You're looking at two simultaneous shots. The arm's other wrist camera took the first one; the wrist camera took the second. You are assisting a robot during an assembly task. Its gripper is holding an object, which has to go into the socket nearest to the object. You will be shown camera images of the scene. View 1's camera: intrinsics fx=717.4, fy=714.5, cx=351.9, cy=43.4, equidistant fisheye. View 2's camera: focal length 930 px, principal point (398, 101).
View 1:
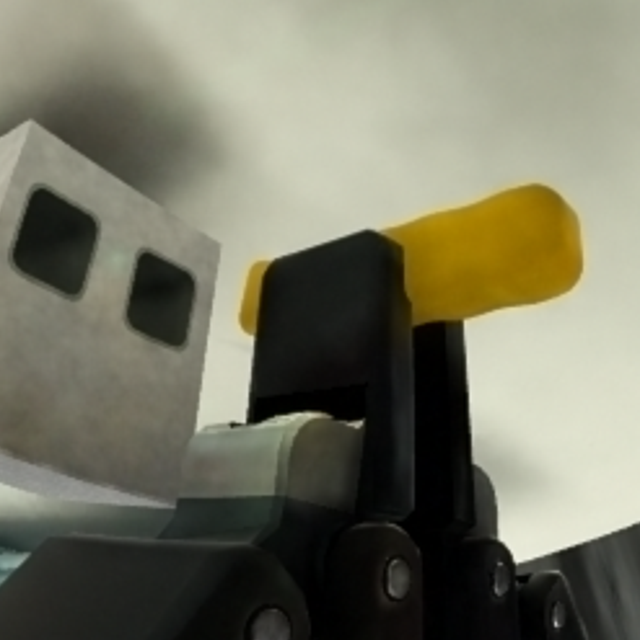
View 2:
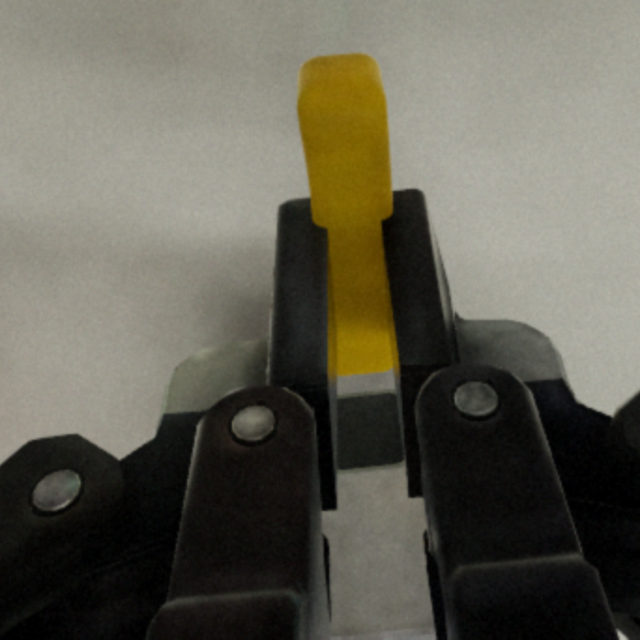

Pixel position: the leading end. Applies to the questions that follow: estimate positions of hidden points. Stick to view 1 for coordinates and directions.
(258, 307)

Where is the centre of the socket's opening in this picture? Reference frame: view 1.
(162, 299)

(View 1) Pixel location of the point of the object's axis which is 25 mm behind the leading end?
(388, 280)

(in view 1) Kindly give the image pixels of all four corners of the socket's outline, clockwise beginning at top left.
(141, 245), (196, 277), (184, 352), (124, 324)

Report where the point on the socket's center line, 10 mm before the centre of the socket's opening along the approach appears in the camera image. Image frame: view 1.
(199, 290)

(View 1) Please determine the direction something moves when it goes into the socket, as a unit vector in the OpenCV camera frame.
[-0.81, 0.39, 0.44]

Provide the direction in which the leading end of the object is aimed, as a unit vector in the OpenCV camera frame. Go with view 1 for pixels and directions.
[-0.80, 0.36, 0.48]

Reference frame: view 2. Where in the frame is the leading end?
(362, 352)

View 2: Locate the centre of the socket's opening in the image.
(366, 429)

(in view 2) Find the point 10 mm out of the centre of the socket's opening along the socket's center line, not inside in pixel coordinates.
(363, 389)

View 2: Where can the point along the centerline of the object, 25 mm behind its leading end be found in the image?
(351, 232)

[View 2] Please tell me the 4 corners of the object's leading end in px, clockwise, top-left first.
(331, 327), (392, 322), (396, 378), (331, 383)

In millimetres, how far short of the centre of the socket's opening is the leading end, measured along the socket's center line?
25 mm

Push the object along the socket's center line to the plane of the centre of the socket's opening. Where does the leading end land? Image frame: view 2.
(369, 458)

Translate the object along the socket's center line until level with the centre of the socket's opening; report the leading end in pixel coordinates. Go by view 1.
(157, 330)

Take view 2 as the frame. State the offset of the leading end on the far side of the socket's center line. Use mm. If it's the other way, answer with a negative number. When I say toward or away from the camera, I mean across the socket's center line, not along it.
-6

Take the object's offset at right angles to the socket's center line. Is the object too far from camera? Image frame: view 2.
No

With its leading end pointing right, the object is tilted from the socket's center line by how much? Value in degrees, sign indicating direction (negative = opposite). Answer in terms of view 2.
+1

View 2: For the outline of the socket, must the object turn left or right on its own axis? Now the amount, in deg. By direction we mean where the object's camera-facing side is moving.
2° right

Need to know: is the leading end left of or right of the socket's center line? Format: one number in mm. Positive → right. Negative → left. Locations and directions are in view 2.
0

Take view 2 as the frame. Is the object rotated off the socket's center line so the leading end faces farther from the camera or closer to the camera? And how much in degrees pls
3° farther

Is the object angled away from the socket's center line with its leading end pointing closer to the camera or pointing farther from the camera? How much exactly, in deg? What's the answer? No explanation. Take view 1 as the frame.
3° farther

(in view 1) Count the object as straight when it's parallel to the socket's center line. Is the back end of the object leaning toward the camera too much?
Yes
